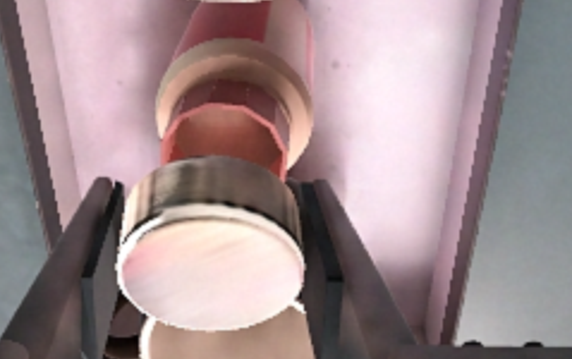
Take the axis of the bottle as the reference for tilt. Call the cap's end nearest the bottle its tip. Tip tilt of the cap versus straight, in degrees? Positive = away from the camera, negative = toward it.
-10.8°
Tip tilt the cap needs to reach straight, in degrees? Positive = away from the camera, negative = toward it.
+10.8°
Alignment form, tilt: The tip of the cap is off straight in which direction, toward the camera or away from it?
The tip is off straight by 10.8° toward the camera.
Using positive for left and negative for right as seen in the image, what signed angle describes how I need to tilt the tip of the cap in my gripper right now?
-8.7°
